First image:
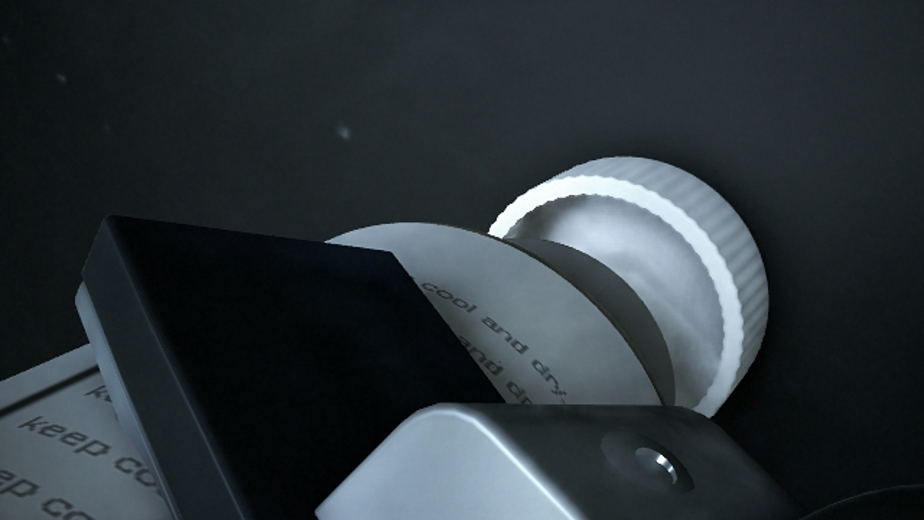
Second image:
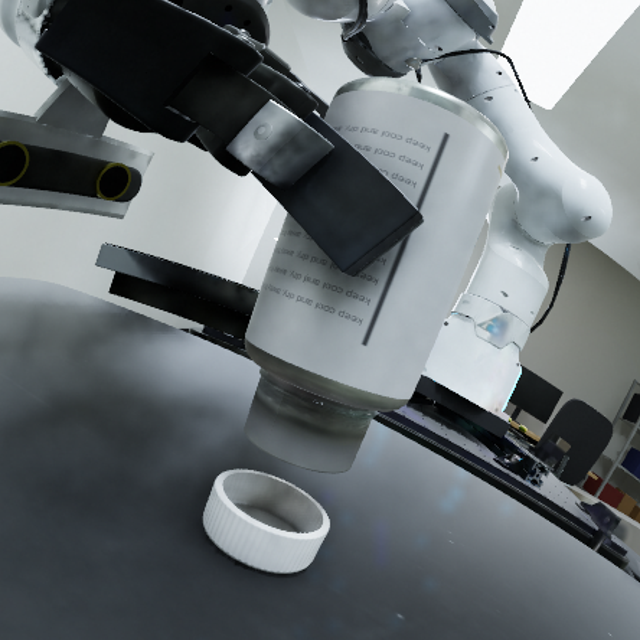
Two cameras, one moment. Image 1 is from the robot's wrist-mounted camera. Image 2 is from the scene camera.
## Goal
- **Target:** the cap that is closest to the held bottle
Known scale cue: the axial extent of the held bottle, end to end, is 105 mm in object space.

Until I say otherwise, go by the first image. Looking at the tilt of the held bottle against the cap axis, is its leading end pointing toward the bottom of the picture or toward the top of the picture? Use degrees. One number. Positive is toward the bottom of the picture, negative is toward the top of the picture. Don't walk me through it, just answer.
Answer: 3
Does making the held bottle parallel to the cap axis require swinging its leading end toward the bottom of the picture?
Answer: No
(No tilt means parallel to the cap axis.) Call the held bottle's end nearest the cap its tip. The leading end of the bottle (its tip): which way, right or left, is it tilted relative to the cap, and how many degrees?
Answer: Left, 4°
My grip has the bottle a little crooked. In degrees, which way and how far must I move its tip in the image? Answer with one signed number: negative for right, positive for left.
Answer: -4°
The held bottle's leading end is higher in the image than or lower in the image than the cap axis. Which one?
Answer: Lower
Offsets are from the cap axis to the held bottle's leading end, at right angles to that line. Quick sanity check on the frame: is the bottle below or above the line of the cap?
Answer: Below
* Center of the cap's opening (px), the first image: [598, 318]
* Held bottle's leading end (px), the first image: [533, 377]
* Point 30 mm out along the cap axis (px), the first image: [497, 402]
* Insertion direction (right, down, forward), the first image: [0.48, -0.28, 0.83]
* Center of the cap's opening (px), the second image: [274, 500]
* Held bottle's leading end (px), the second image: [298, 444]
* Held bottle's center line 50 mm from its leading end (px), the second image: [358, 287]
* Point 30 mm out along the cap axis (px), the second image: [311, 416]
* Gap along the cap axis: 20 mm
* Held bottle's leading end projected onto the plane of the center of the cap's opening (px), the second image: [274, 499]
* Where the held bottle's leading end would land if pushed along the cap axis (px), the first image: [598, 323]
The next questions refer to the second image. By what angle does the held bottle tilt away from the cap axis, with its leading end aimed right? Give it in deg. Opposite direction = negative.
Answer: 3
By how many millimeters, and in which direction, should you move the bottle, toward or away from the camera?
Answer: 1 mm toward the camera
